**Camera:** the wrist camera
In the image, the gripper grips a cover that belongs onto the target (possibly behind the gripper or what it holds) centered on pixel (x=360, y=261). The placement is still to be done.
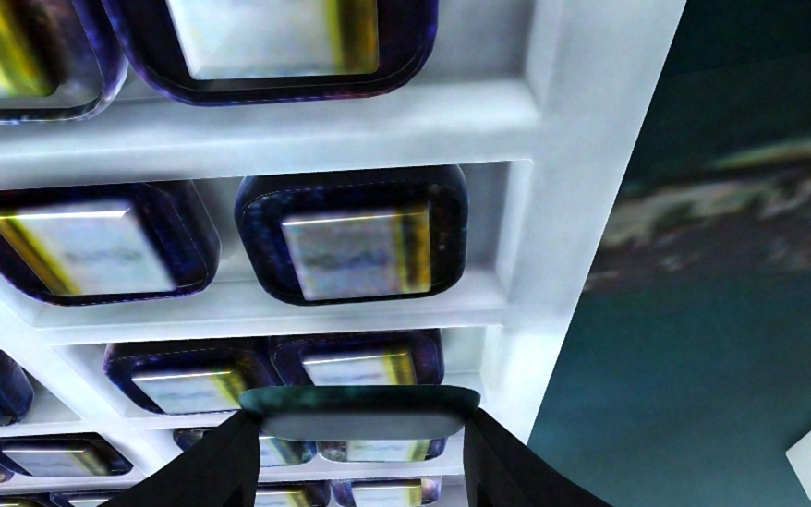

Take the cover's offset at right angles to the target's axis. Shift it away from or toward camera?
Toward
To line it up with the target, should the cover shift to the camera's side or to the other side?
the camera's side
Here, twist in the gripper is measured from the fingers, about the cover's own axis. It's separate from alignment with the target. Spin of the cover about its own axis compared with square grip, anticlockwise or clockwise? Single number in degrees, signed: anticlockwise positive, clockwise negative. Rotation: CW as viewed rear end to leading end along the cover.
-0.1
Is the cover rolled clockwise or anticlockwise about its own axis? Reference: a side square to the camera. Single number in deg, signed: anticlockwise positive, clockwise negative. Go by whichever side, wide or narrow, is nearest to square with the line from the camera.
1.4
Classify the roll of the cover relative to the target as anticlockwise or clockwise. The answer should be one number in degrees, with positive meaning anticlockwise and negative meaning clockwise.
-5.2
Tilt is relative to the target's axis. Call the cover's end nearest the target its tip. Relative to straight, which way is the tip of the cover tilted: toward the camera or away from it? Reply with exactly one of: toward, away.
toward
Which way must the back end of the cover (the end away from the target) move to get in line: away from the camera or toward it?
Toward it
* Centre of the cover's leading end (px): [360, 408]
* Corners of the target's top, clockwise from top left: [276, 223], [429, 210], [432, 294], [303, 304]
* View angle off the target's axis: 50.1°
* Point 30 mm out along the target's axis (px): [362, 395]
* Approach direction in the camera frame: [-0.02, -0.75, 0.67]
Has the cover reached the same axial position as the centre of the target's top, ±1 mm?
No
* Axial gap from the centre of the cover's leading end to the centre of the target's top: 23.3 mm
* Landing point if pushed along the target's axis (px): [359, 314]
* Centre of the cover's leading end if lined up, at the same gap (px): [361, 361]
